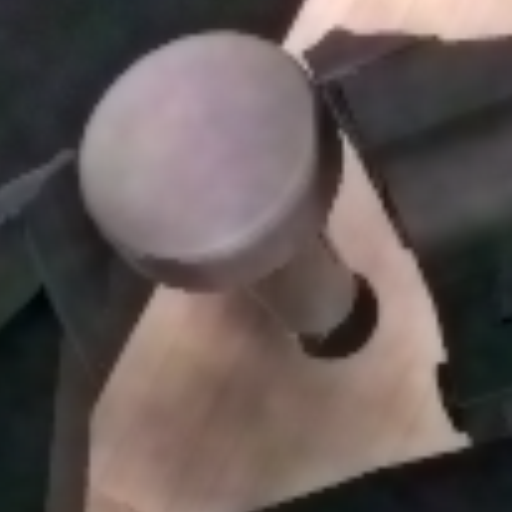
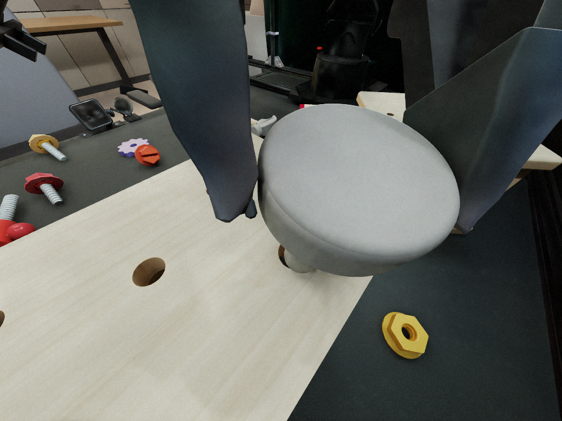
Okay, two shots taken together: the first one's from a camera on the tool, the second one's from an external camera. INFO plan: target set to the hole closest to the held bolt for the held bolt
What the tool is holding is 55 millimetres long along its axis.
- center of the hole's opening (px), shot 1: [331, 312]
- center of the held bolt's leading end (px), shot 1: [314, 295]
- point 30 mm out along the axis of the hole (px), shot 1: [297, 267]
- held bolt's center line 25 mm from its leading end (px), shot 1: [267, 234]
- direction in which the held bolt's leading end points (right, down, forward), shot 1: [0.35, 0.46, 0.82]
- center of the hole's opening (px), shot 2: [296, 252]
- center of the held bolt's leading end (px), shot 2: [301, 255]
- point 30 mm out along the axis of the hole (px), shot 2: [304, 208]
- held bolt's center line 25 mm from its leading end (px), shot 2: [315, 231]
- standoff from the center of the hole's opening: 2.7 mm
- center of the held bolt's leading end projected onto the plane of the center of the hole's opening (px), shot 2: [300, 258]
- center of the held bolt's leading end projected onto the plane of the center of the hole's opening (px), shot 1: [317, 298]
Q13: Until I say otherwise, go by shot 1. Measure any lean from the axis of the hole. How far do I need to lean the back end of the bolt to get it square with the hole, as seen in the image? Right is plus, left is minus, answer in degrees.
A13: 5.9°
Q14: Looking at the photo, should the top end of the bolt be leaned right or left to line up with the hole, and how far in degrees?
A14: Right, 5.9°
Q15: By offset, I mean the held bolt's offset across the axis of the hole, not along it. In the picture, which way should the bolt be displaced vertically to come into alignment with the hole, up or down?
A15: Down
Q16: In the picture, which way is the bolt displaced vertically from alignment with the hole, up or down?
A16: Up
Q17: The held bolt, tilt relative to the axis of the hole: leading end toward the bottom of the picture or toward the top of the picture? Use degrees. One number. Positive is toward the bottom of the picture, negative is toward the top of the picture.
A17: 8.3
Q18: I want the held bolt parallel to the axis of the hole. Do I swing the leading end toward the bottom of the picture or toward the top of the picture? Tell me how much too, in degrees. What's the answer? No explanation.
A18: 8.3° up
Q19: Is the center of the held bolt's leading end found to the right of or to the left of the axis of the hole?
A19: left
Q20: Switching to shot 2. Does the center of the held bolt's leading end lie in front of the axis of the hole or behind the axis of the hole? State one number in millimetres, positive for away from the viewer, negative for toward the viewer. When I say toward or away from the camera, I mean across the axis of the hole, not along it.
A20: -2.5
